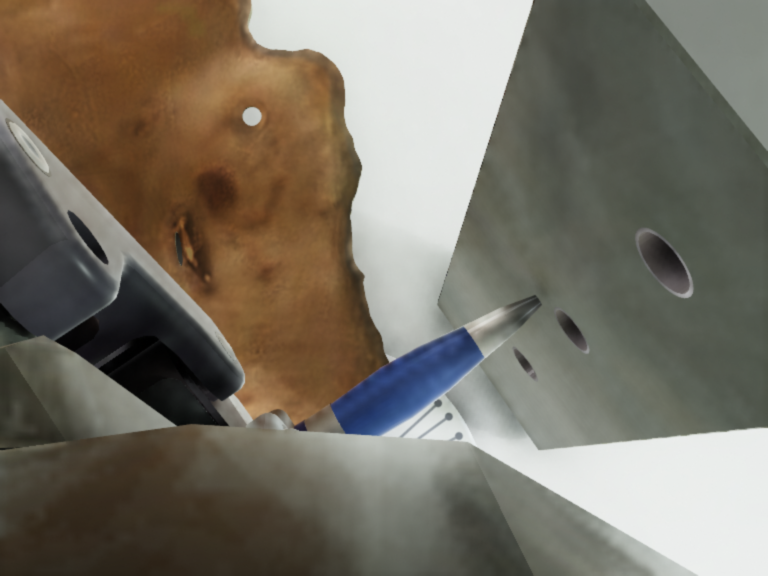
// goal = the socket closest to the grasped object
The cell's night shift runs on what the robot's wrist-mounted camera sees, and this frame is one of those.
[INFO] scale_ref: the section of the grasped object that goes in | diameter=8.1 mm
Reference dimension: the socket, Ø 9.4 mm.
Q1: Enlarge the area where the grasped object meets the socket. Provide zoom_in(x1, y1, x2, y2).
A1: zoom_in(400, 160, 650, 410)
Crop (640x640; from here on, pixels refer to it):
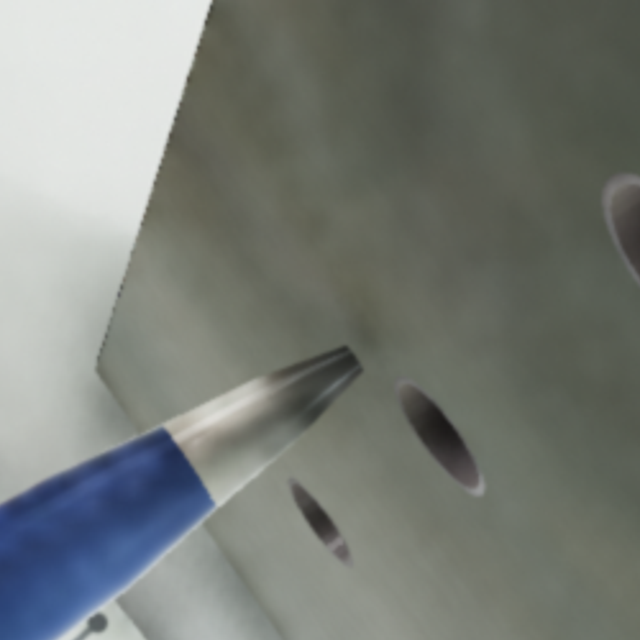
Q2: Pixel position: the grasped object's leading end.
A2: (354, 358)
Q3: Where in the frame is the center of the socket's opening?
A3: (438, 436)
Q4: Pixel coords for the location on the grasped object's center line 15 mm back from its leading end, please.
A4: (189, 466)
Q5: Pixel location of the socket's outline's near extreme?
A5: (454, 427)
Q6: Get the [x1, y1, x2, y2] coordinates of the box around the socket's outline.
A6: [399, 383, 479, 488]
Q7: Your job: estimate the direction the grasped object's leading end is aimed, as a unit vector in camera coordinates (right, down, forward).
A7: [0.84, -0.55, -0.01]
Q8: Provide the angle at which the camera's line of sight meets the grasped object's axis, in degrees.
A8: 82
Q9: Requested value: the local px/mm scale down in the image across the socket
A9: 13.5
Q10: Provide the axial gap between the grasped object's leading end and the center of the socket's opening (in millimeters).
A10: 1.4
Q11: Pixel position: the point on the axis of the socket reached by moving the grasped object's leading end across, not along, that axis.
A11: (423, 446)
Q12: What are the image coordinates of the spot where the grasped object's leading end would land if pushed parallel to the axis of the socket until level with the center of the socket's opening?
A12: (369, 348)
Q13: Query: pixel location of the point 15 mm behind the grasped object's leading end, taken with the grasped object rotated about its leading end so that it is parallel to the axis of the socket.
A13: (193, 467)
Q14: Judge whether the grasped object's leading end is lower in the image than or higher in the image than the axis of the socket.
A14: higher
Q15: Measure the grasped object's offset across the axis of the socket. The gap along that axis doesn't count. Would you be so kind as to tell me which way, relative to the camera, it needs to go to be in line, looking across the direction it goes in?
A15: Toward the camera
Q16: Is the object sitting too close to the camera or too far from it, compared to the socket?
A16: Too far
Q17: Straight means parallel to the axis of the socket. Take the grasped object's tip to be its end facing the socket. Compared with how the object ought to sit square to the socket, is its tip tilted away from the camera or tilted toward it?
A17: Toward it
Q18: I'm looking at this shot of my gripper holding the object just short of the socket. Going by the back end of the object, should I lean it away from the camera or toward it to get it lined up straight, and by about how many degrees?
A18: Toward the camera, 7°
